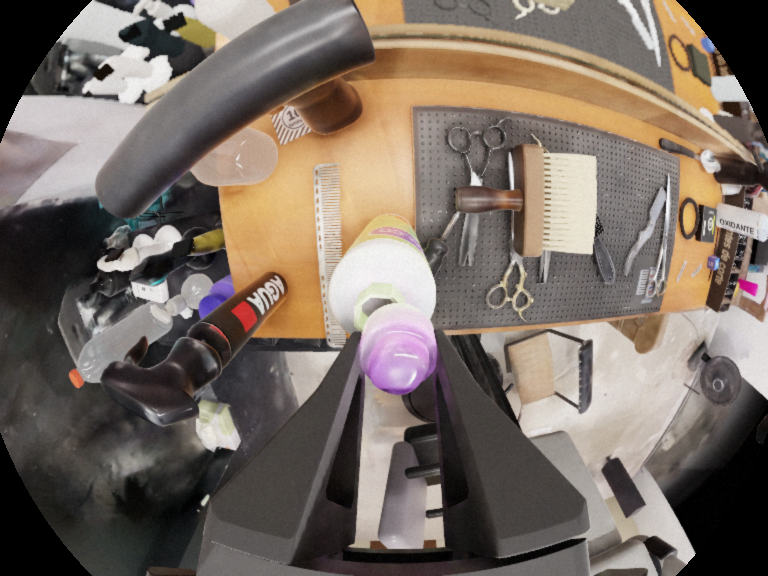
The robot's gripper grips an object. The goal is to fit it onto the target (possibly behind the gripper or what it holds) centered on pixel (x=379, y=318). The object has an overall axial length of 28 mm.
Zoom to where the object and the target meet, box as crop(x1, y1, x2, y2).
crop(300, 270, 440, 410)
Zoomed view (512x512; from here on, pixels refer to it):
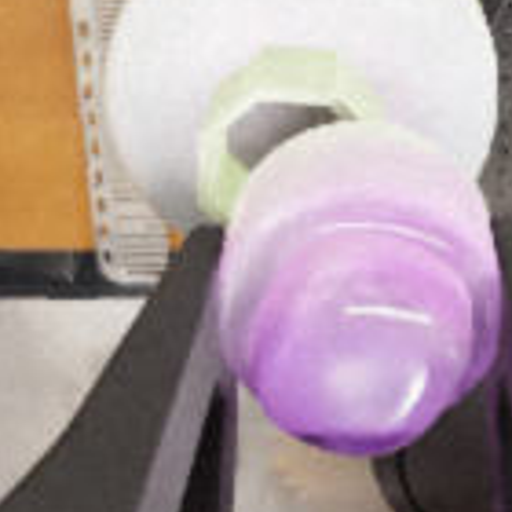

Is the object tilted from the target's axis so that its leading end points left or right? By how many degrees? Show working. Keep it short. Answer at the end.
Leading end at (360,235)
20 mm back along its center line: (357,342)
If it were straight, that would be at (361,343)
The difference has a component of 3.9 px left
At about 11.13 px/mm, that's 3.9 / 11.13 = 0.4 mm
Its back end leans asin(0.4 / 20) = 1° that way, so its leading end points right
Answer: 1° right

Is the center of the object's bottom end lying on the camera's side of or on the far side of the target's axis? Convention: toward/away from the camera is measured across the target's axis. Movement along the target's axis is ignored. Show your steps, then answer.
Leading end at (360,235), target at (289,177)
Gap along the axis ≈ 7.2 mm
Pushed straight on, it lands at (360,204)
Its miss has a component of 22.7 px away from the camera
Scale that way ≈ 7.92 px/mm
Offset = 22.7 / 7.92 = 2.9 mm
Answer: Far side

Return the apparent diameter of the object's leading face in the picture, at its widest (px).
257

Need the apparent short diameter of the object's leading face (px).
224

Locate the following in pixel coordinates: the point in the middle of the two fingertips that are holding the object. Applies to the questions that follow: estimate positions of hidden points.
(358,257)

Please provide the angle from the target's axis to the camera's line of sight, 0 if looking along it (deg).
26

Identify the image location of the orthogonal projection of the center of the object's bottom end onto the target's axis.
(286,207)
